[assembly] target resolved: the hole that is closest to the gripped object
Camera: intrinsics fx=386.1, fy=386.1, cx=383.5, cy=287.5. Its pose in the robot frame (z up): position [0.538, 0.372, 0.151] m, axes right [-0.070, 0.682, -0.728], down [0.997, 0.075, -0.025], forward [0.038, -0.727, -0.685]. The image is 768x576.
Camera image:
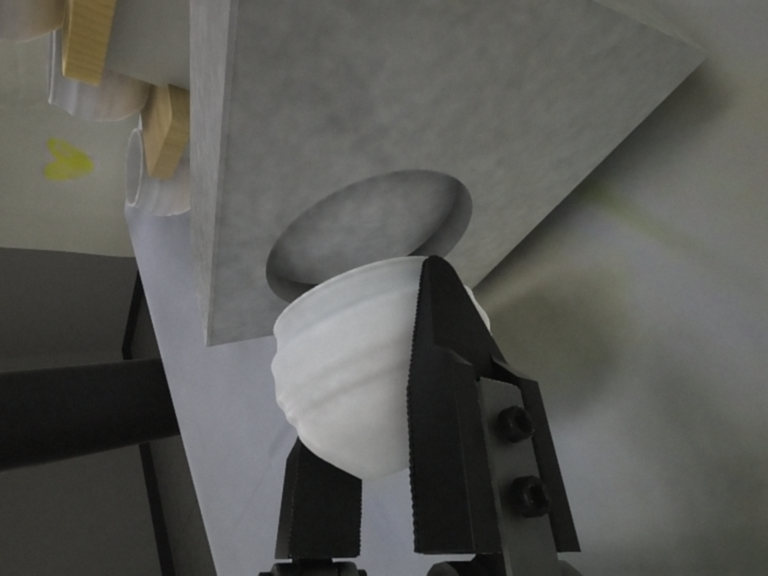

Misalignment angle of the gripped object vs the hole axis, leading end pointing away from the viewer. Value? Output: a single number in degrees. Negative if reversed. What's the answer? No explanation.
-4
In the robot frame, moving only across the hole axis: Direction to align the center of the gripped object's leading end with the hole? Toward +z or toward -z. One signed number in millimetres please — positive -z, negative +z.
1
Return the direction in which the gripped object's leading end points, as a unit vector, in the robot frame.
[-0.82, -0.57, 0.04]
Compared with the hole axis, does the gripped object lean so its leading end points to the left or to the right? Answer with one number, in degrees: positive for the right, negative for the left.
1
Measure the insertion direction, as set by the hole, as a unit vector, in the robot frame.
[-0.79, -0.62, 0.00]
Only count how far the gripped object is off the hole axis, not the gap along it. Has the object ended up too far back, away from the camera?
Yes
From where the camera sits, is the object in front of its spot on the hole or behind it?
behind
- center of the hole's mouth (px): (374,252)
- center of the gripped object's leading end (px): (363,304)
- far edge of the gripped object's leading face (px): (376,326)
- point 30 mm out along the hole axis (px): (415,342)
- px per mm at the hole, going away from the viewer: 1.7
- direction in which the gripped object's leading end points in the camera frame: [-0.36, -0.86, 0.36]
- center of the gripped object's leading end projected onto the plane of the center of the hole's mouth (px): (351,273)
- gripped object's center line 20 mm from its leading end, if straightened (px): (388,365)
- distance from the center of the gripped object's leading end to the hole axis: 11 mm
